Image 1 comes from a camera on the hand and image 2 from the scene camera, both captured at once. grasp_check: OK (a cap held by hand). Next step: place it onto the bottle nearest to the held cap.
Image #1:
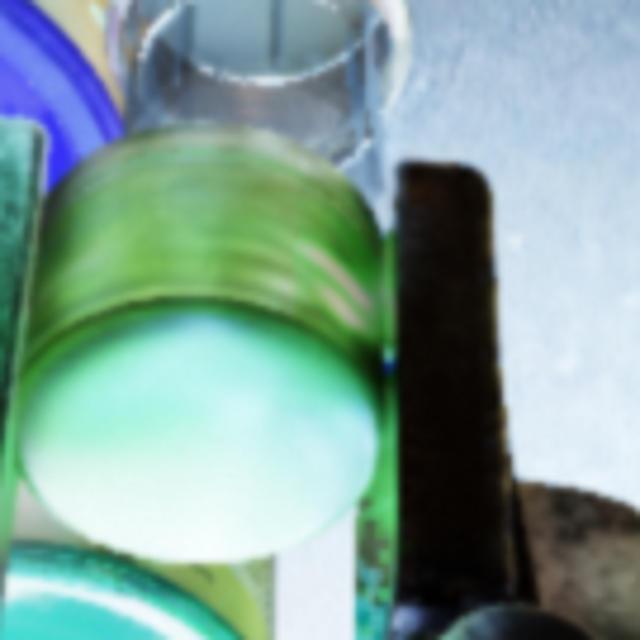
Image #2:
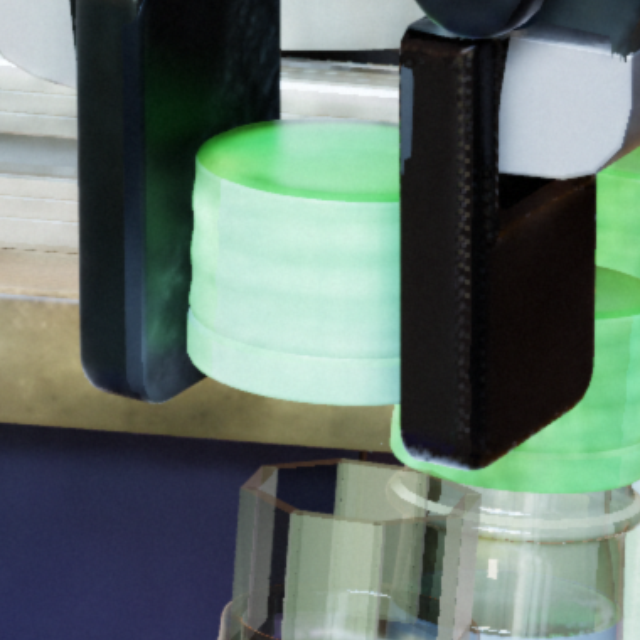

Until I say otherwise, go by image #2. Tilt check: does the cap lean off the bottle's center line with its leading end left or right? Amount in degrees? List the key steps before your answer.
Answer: Leading end at (340, 358)
10 mm back along its center line: (345, 244)
If it were straight, that would be at (349, 243)
The difference has a component of 3.7 px left
At about 12.0 px/mm, that's 3.7 / 12.0 = 0.3 mm
Its rear end leans asin(0.3 / 10) = 2° that way, so its leading end points right
Answer: right, 2 degrees
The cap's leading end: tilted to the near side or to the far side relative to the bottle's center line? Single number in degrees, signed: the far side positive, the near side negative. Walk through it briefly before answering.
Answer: If it were straight, the cap would be seen about 76° from end-on
It's seen about 72° from end-on
Its rear end leans 76 - 72 = 4° to the near side, so its leading end points to the far side
Answer: 4
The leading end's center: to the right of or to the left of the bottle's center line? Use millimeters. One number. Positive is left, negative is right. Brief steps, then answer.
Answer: Leading end at (340, 358), bottle at (361, 491)
Gap along the axis ≈ 11.0 mm
Pushed straight on, it lands at (330, 484)
Its miss has a component of 31.8 px left
Scale that way ≈ 11.85 px/mm
Offset = 31.8 / 11.85 = 2.7 mm
Answer: 2.7
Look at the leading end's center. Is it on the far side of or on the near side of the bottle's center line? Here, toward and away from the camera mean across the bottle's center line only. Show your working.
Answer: Image #2: leading end at (340, 358), bottle at (361, 491)
Image #1: leading end at (207, 258), bottle at (253, 170)
Let g be the gap along the axis, d the offset away from image #2's camera, and s the offset to the right in image #2
s ≈ -2.7 mm
In image #2 it looks 11.0 mm out along the axis: 0.96 g + 0.27 d = 11.0
In image #1 it looks 6.5 mm out along the axis: 0.59 g - 0.73 d - 0.35 s = 6.5
Solving: g = 11.1 mm, d = 1.3 mm
Answer: far side
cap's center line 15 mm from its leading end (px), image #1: (197, 411)
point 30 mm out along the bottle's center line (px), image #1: (241, 442)
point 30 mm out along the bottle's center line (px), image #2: (389, 143)
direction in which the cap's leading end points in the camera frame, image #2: [-0.06, 0.95, 0.32]
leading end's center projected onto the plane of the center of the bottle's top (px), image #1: (214, 168)
